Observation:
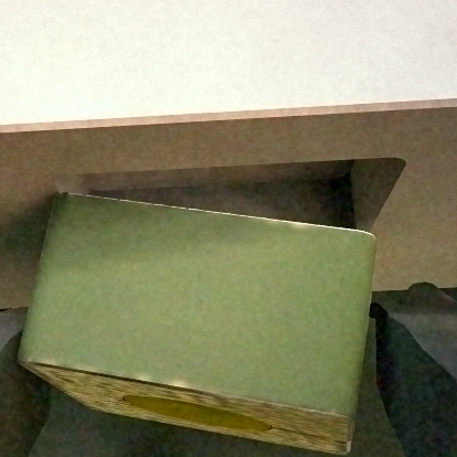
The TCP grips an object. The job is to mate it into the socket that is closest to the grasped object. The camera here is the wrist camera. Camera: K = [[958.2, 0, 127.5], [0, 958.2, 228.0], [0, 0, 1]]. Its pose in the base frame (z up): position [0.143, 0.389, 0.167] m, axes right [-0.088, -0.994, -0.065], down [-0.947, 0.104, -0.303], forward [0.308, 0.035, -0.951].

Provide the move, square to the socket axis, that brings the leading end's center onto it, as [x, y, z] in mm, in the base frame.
[0.0, -0.2, -0.1]
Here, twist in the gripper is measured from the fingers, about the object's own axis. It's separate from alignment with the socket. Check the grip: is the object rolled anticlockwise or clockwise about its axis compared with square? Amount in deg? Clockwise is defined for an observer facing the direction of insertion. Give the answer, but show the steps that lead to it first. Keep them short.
Across its leading end, its midline runs from (88, 237) to (374, 277)
Square in the fingers, that would run from (85, 232) to (372, 283)
So it's rolled about 8° anticlockwise
=> Anticlockwise, 8°
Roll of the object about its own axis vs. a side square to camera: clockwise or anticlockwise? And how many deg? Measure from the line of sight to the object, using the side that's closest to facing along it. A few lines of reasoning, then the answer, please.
Across its leading end, its midline runs from (88, 237) to (374, 277)
Square to the camera, that would run from (85, 231) to (371, 283)
So it's rolled about 9° anticlockwise
=> Anticlockwise, 9°
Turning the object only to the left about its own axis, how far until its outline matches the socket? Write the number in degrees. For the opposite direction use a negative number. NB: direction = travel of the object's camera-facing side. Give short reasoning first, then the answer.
Across its leading end, its midline runs from (88, 237) to (374, 277)
Matched to the socket, that would run from (85, 232) to (372, 283)
So it's rolled about 8° to the left
=> -8
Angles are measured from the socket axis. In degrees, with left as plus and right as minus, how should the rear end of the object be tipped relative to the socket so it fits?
-14°
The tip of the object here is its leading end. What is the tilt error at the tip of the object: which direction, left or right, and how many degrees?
Right, 14°
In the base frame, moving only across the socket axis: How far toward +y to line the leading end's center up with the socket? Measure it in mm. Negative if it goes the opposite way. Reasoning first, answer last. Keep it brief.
Move to the right ≈ 0.2 mm, along [-0.06, -1.00, 0.05]
Move further from the camera ≈ 0.1 mm, along [0.00, -0.05, -1.00]
y: 0.2 × -1.0 + 0.1 × -0.05 = -0.2 mm
=> -0.2
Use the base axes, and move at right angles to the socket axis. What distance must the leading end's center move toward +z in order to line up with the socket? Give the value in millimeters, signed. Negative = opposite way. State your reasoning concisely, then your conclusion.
Move to the right ≈ 0.2 mm, along [-0.06, -1.00, 0.05]
Move further from the camera ≈ 0.1 mm, along [0.00, -0.05, -1.00]
z: 0.2 × 0.05 + 0.1 × -1.0 = -0.1 mm
=> -0.1
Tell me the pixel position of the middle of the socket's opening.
(225, 220)
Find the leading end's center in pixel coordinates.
(226, 257)
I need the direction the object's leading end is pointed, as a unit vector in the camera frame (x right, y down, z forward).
[0.20, -0.94, 0.28]
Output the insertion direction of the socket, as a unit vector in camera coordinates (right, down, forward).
[-0.03, -0.95, 0.31]
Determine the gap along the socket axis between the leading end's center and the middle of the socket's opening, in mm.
5.0 mm
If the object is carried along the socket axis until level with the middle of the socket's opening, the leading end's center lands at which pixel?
(223, 220)
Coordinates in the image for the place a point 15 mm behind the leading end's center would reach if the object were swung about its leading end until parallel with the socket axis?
(233, 371)
